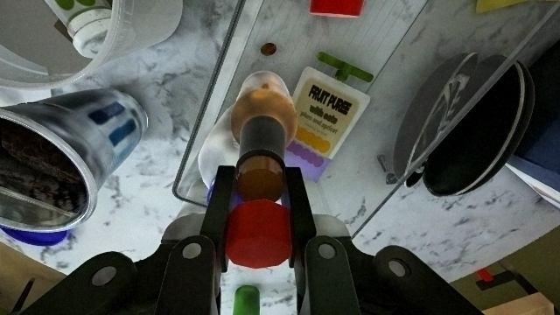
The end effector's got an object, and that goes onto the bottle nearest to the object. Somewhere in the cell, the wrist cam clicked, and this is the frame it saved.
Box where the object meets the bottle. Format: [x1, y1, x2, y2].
[200, 120, 340, 260]
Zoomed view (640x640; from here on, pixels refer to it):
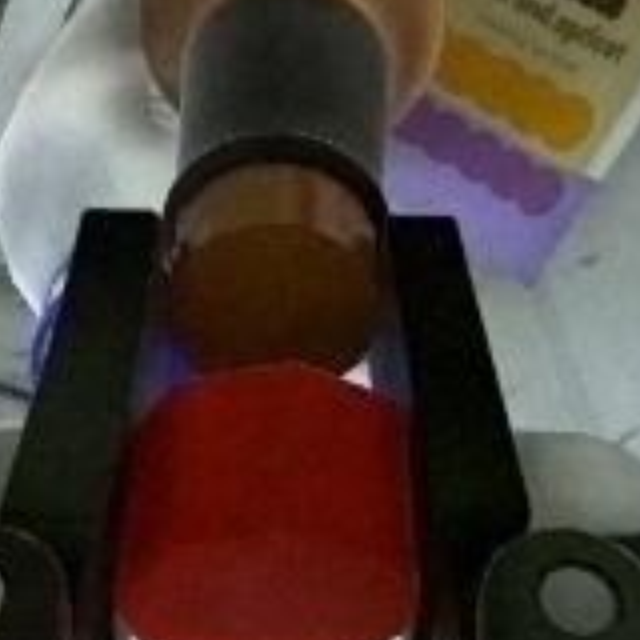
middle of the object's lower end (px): (273, 453)
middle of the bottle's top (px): (273, 314)
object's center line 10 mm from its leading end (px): (272, 564)
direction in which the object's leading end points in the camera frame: [-0.06, -0.64, 0.76]
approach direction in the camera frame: [-0.06, -0.49, 0.87]
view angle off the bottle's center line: 37°
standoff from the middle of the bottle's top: 12.9 mm
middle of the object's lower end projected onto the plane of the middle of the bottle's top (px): (275, 355)
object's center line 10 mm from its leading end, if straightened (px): (271, 549)
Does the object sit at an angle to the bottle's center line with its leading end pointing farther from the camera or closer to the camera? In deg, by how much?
11° closer
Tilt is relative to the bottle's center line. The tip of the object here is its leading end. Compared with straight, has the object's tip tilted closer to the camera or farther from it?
Closer to the camera.
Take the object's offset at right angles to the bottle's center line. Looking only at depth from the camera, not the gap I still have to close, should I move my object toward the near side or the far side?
Toward the near side.
